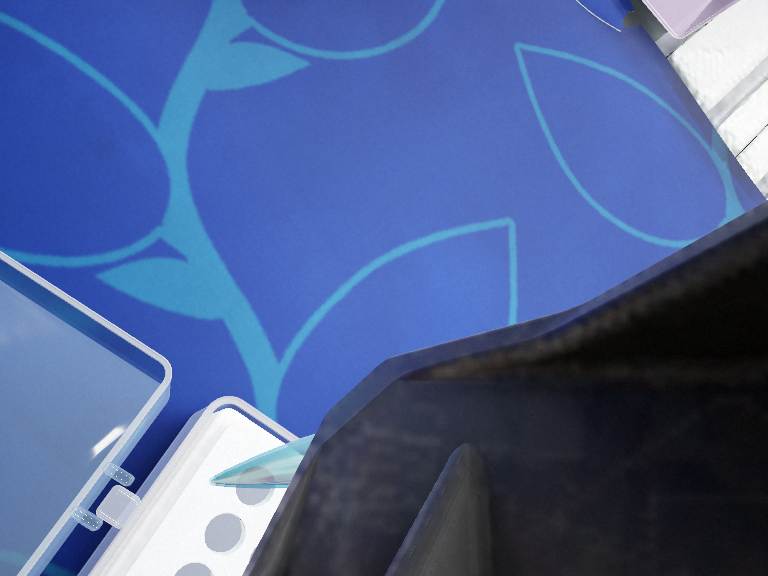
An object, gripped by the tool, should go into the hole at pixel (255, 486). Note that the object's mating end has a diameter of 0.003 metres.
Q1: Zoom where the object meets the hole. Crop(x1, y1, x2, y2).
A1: crop(90, 360, 290, 560)
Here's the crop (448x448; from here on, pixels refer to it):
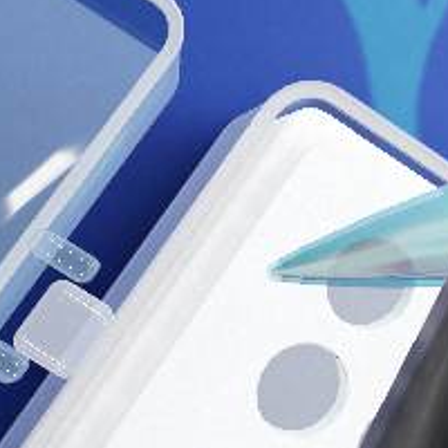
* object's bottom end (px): (274, 271)
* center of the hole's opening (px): (370, 284)
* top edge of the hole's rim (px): (372, 239)
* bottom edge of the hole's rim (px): (368, 329)
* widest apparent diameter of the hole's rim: 92 px
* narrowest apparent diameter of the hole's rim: 84 px
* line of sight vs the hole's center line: 12°
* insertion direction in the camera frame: [-0.37, 0.20, 0.91]
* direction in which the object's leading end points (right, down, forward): [-0.53, 0.30, 0.79]
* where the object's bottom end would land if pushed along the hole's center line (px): (265, 266)
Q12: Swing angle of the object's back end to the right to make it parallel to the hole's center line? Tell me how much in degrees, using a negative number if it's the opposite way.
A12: -11
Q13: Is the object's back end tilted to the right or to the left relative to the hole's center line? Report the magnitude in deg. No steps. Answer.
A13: 11° right
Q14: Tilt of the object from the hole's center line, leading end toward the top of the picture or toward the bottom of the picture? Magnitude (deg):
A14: 7° down
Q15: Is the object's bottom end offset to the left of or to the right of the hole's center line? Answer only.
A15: left
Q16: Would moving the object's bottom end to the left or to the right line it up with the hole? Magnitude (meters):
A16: 0.0094 m right
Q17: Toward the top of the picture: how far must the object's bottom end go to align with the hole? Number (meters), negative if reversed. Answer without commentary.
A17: -0.0018
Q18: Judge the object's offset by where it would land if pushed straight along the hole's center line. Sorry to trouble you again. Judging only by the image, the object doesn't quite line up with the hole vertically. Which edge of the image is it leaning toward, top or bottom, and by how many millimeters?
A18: Top, 1.8 mm
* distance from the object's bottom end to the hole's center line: 0.0096 m
